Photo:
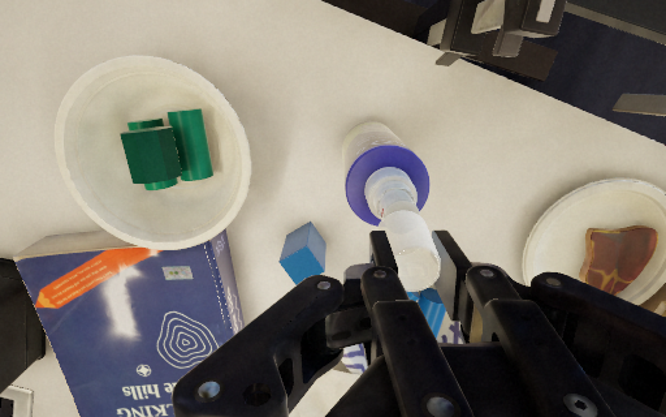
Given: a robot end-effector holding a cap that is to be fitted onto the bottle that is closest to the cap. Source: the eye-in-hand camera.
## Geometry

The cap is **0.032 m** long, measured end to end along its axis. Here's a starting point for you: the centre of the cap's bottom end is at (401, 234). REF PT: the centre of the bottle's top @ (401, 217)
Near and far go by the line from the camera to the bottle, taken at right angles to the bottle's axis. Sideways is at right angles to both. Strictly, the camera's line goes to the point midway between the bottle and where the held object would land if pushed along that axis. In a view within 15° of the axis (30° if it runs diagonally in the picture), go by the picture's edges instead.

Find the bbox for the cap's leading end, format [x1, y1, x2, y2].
[376, 210, 427, 256]
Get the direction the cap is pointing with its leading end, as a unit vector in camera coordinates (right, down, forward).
[0.00, -0.40, 0.92]
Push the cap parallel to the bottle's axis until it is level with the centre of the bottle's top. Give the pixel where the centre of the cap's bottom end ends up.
(401, 232)
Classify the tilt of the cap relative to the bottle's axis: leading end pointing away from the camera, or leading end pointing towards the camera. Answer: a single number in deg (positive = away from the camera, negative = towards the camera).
-4
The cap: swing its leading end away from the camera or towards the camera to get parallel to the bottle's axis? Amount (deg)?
4 degrees away
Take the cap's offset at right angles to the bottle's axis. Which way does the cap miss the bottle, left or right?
left
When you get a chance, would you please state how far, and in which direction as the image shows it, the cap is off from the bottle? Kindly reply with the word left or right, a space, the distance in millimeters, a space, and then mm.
left 3 mm
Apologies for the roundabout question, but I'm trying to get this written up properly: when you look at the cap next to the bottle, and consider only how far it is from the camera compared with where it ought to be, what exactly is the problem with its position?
It's too far from the camera
